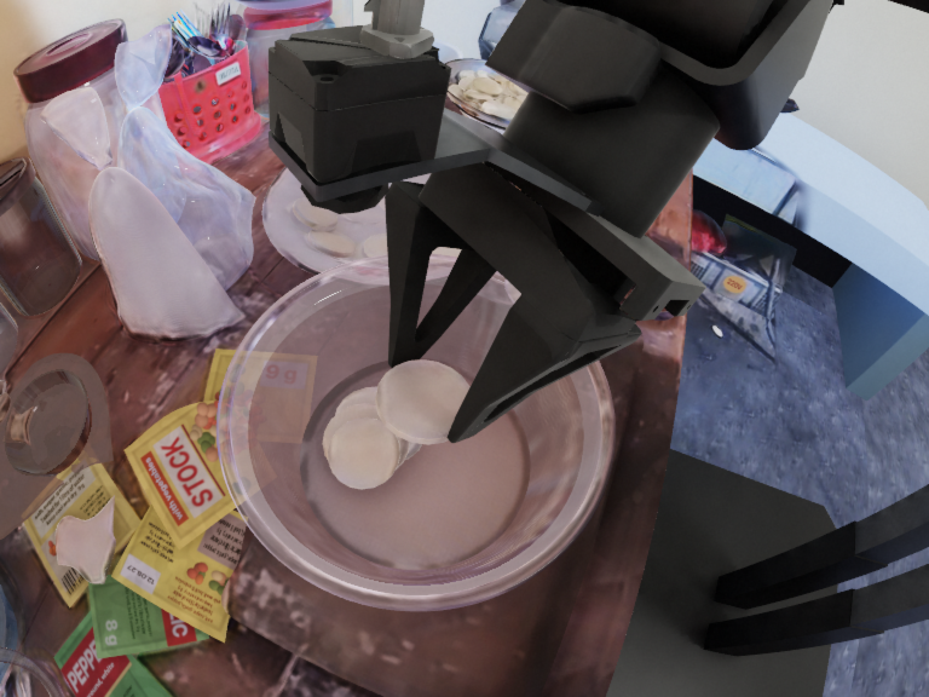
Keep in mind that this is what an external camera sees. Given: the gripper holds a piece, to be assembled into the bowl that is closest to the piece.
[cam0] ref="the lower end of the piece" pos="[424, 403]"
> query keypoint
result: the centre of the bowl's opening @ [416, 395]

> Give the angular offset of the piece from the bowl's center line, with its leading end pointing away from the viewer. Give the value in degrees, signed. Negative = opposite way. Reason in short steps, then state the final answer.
Leading end at [424, 403]
10 mm back along its center line: [428, 389]
If it were straight, that would be at [424, 391]
The difference has a component of 2.2 px away from the viewer
At about 2.18 px/mm, that's 2.2 / 2.18 = 1.0 mm
Its back end leans asin(1.0 / 10) = 6° that way, so its leading end points toward the viewer
=> -6
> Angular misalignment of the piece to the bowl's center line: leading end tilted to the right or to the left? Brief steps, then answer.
Leading end at [424, 403]
10 mm back along its center line: [428, 389]
If it were straight, that would be at [424, 391]
The difference has a component of 3.3 px to the right
At about 2.52 px/mm, that's 3.3 / 2.52 = 1.3 mm
Its back end leans asin(1.3 / 10) = 7° that way, so its leading end points to the left
=> Left
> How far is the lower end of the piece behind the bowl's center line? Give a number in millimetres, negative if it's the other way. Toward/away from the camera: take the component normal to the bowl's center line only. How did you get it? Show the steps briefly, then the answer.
Leading end at [424, 403], bowl at [416, 395]
Gap along the axis ≈ 5.4 mm
Pushed straight in, it lands at [423, 409]
Its miss has a component of 13.9 px toward the viewer
Scale that way ≈ 2.05 px/mm
Offset = 13.9 / 2.05 = 6.8 mm
=> -6.8
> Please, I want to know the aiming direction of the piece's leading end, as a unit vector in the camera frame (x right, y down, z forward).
[-0.23, 0.65, 0.73]
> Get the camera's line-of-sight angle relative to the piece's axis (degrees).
35 degrees
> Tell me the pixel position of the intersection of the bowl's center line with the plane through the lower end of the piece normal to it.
[416, 389]
